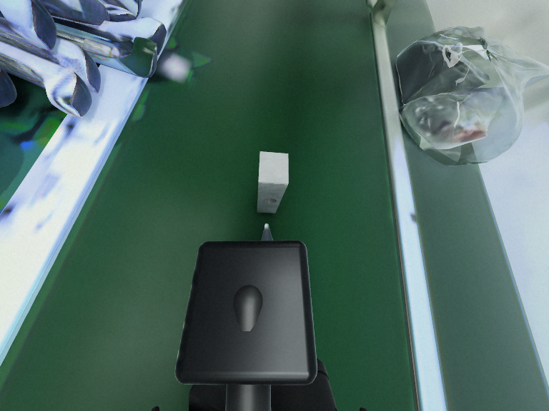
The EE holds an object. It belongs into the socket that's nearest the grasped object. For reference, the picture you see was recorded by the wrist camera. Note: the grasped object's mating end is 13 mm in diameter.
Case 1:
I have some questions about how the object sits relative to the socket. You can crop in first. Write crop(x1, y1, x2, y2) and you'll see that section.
crop(230, 170, 330, 270)
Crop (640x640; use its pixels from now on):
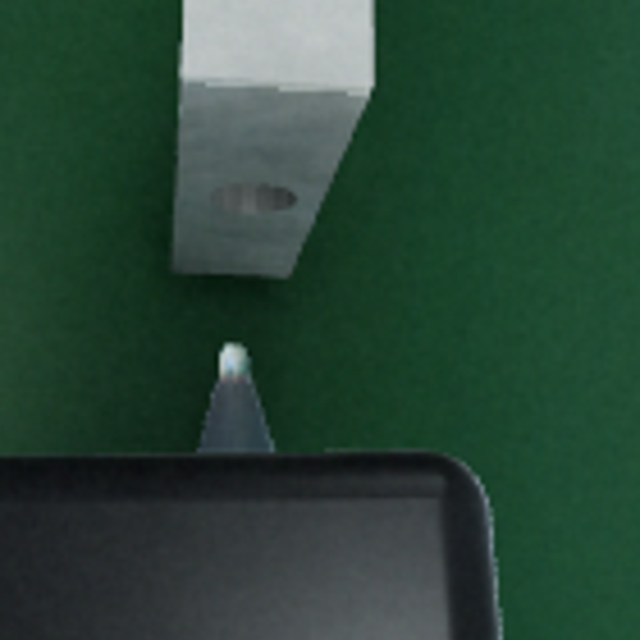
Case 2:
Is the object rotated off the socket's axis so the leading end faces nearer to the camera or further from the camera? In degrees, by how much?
Nearer, 8.6 degrees
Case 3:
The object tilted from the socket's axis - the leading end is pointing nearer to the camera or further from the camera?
Nearer
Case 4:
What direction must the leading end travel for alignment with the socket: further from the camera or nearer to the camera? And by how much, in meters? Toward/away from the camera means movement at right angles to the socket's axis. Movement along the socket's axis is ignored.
Can't tell exactly from this view: probably between 0.0020 m nearer and 0.0080 m further. I'd look again from closer, or from another side.
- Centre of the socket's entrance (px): (252, 198)
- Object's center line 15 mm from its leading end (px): (235, 445)
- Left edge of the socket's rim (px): (206, 197)
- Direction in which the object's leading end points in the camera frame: [-0.02, -0.99, 0.15]
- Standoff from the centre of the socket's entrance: 0.0237 m
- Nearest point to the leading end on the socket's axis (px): (248, 345)
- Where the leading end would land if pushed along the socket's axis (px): (238, 199)
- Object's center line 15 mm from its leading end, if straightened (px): (230, 444)
